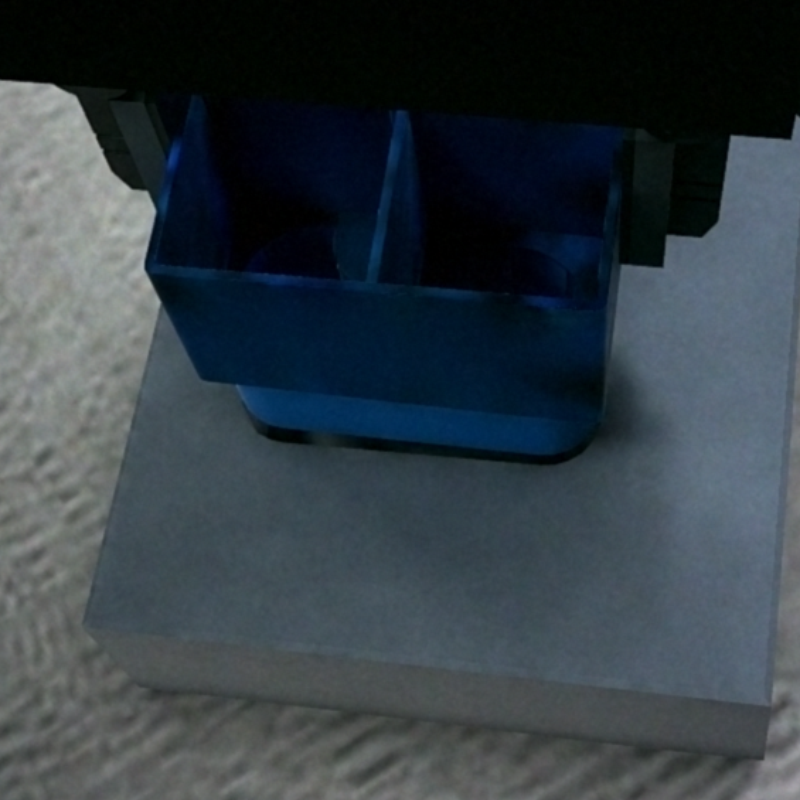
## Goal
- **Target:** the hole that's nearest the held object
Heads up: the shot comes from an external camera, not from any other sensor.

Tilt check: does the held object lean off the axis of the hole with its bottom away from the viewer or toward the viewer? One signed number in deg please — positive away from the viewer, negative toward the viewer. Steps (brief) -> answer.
Bottom at [435, 275]
30 mm back along its center line: [420, 186]
If it were straight, that would be at [410, 178]
The difference has a component of 9.7 px toward the viewer
At about 5.45 px/mm, that's 9.7 / 5.45 = 1.8 mm
Its back end leans asin(1.8 / 30) = 3° that way, so its bottom points away from the viewer
Final answer: 3
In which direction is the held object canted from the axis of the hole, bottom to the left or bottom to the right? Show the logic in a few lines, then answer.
Bottom at [435, 275]
30 mm back along its center line: [420, 186]
If it were straight, that would be at [410, 178]
The difference has a component of 8.1 px to the right
At about 6.54 px/mm, that's 8.1 / 6.54 = 1.2 mm
Its back end leans asin(1.2 / 30) = 2° that way, so its bottom points to the left
Final answer: left
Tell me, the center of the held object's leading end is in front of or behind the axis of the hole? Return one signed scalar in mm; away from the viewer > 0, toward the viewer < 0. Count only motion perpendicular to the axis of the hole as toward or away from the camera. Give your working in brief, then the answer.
Bottom at [435, 275], hole at [437, 288]
Gap along the axis ≈ 3.9 mm
Pushed straight in, it lands at [438, 287]
Its miss has a component of 1.6 px away from the viewer
Scale that way ≈ 5.07 px/mm
Offset = 1.6 / 5.07 = 0.3 mm
Final answer: 0.3
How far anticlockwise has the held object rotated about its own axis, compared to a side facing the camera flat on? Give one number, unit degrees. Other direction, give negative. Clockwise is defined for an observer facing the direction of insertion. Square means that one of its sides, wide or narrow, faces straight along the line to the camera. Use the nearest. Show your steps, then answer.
Across its bottom, its midline runs from [264, 260] to [612, 291]
Square to the camera, that would run from [262, 305] to [610, 245]
So it's rolled about 17° clockwise
Final answer: -17
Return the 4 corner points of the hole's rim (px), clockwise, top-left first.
[299, 129], [634, 145], [594, 470], [232, 438]
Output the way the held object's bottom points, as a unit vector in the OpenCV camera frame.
[0.11, 0.40, 0.91]
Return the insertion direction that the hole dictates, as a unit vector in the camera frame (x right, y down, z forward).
[0.16, 0.44, 0.88]
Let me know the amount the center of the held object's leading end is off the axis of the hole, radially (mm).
0.4
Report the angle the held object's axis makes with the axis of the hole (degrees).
4
